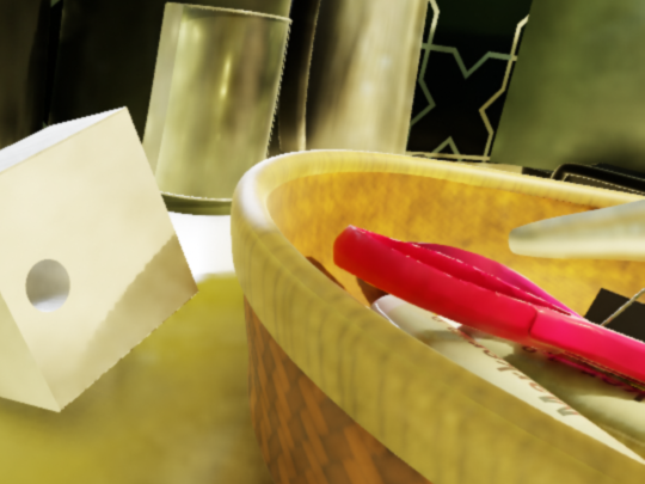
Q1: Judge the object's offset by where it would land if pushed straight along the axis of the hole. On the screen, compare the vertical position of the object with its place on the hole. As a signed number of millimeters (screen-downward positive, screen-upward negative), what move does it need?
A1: +7.2 mm

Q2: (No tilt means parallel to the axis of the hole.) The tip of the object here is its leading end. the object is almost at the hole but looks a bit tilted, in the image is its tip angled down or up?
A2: its tip is angled down.

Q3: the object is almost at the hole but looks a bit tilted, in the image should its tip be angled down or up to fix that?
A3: its tip should be angled up.

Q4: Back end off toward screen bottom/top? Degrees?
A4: Toward screen top, 3.5°

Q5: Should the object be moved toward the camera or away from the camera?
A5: away from the camera

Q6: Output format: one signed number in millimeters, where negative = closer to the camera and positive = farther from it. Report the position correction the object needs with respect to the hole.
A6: 0.8
